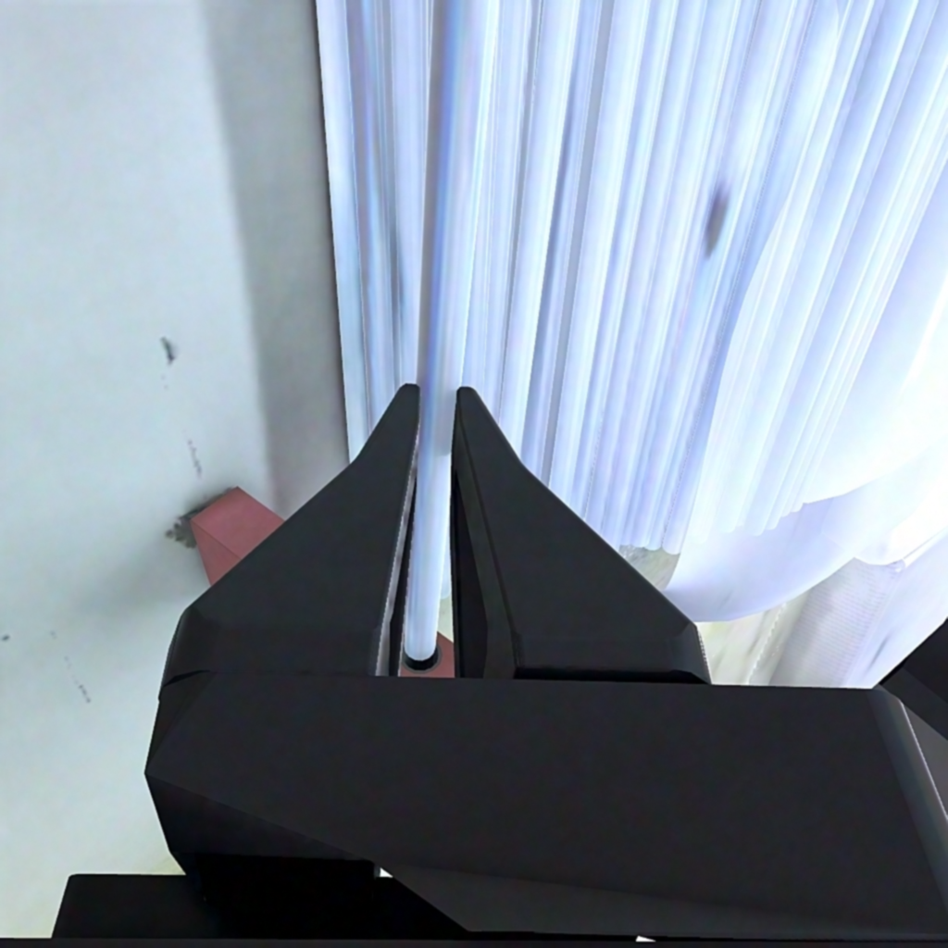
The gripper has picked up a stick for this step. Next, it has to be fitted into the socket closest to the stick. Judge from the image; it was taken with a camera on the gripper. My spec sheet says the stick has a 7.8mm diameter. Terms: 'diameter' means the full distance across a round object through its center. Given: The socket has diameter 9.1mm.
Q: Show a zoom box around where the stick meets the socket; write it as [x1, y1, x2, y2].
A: [390, 580, 490, 680]
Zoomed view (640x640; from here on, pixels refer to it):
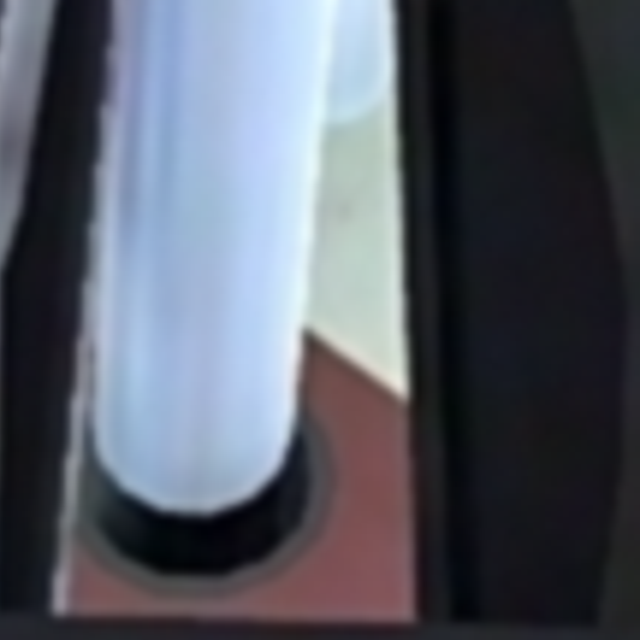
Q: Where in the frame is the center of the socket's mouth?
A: (198,480)
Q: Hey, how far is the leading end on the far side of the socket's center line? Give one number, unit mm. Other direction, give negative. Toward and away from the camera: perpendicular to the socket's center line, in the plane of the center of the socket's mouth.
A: 0.2
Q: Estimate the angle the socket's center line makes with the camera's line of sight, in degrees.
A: 33 degrees
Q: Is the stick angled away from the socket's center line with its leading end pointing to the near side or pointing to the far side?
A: Far side
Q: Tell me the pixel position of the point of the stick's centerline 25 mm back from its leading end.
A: (215,89)
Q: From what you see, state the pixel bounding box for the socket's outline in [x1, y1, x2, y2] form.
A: [84, 385, 312, 578]
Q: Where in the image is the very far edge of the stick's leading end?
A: (187,342)
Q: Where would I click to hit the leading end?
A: (191,429)
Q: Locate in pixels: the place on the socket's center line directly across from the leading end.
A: (196,433)
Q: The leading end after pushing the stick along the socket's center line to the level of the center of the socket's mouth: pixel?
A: (194,476)
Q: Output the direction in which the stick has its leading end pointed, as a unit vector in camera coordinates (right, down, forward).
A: [-0.08, 0.64, 0.77]
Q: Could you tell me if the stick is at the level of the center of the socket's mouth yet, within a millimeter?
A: No
